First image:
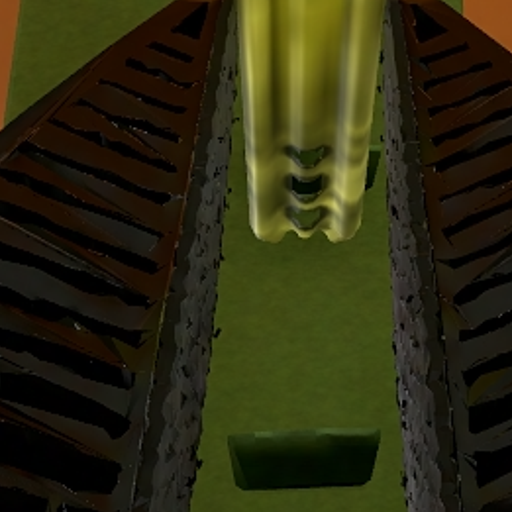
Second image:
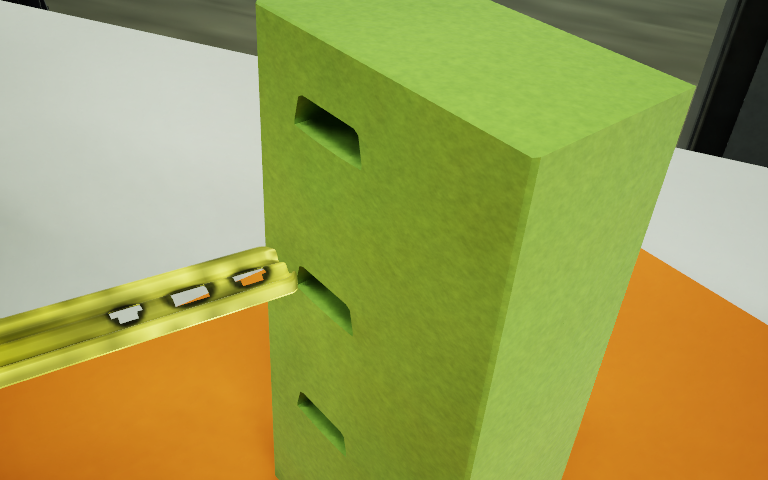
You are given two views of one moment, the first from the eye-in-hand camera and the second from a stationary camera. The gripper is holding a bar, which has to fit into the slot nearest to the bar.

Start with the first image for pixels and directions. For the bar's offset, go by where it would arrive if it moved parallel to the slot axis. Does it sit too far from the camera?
No.
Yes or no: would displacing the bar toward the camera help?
No
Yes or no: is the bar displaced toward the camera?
Yes
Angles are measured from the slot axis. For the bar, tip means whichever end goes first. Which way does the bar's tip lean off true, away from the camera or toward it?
Away
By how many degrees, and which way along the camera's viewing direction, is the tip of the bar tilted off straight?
6° away from the camera
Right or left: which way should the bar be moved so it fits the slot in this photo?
right
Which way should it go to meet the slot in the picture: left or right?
Right
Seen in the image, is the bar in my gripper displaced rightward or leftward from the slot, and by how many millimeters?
Leftward, 2.4 mm
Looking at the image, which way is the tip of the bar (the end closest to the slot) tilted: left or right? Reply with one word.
left
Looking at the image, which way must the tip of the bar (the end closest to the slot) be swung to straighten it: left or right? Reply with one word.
right
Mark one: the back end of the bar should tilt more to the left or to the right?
left
